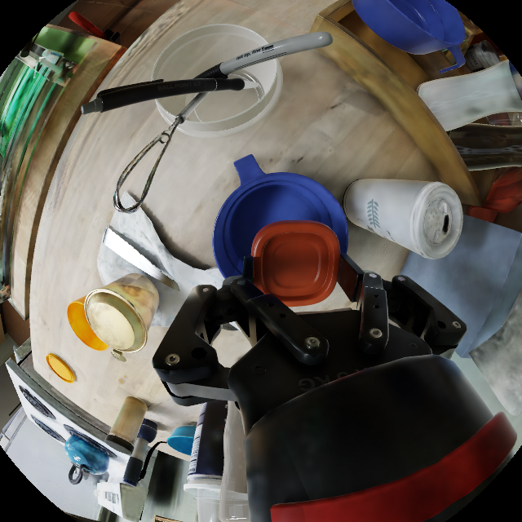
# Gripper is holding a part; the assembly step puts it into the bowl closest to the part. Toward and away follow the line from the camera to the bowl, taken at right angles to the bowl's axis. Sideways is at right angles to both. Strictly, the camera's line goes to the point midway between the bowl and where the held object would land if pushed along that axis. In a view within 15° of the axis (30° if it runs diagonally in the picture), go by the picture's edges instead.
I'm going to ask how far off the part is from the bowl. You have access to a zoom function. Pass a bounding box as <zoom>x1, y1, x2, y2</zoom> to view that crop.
<zoom>150, 100, 430, 380</zoom>
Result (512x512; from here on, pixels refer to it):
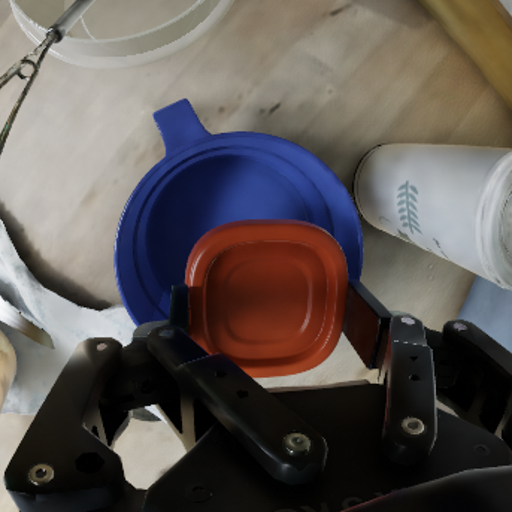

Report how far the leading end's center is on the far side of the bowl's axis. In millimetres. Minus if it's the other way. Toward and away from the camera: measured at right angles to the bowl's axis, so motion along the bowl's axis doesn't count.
18

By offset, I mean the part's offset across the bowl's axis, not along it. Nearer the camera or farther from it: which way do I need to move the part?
Nearer the camera.

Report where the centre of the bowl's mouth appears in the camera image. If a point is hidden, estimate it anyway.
(243, 263)

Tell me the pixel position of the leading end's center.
(266, 299)

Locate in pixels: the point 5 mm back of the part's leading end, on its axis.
(268, 303)

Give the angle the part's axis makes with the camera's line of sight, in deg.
23°

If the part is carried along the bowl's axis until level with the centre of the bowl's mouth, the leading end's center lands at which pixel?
(265, 297)

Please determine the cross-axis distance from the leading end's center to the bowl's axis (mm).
18 mm
